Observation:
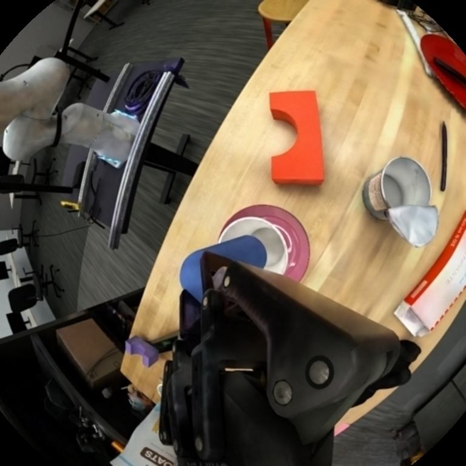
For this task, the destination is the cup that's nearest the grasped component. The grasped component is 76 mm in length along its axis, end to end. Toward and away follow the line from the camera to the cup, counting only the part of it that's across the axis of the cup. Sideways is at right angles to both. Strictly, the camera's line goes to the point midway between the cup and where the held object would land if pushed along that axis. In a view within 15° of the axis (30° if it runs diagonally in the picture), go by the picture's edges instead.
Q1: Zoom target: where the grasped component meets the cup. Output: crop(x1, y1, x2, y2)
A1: crop(190, 190, 320, 320)
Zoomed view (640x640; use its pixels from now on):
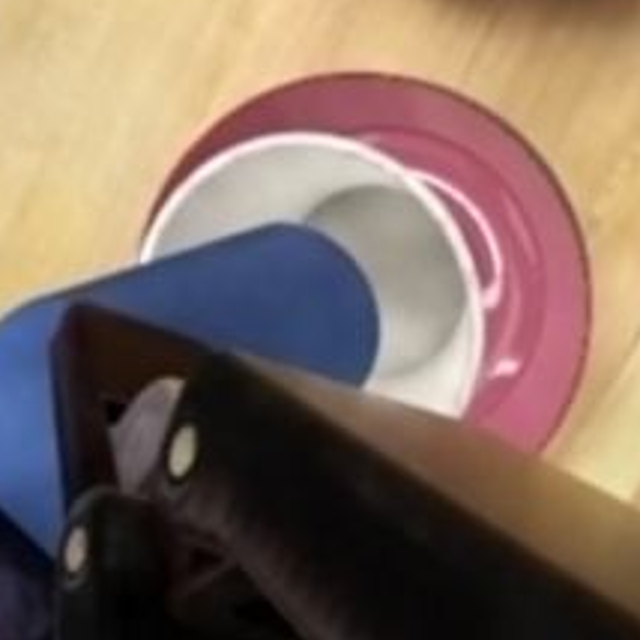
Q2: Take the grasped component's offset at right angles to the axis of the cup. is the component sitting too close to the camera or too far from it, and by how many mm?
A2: too close to the camera, 2.2 mm
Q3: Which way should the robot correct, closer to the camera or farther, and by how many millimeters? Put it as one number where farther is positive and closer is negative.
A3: +2.2 mm
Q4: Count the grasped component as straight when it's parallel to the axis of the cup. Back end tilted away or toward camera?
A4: away
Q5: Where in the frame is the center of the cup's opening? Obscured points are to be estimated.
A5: (298, 328)
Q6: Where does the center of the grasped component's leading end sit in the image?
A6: (286, 322)
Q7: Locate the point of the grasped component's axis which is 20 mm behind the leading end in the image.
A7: (242, 345)
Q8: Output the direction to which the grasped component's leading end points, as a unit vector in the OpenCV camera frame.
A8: [0.45, -0.11, 0.88]
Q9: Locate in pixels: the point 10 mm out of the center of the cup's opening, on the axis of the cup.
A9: (285, 336)
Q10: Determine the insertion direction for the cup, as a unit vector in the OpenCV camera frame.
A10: [0.34, -0.04, 0.94]
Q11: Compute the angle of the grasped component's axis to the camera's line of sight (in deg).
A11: 26°
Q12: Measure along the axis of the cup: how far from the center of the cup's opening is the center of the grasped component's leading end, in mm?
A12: 11.8 mm
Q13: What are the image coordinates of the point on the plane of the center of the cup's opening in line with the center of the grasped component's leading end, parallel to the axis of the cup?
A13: (301, 313)
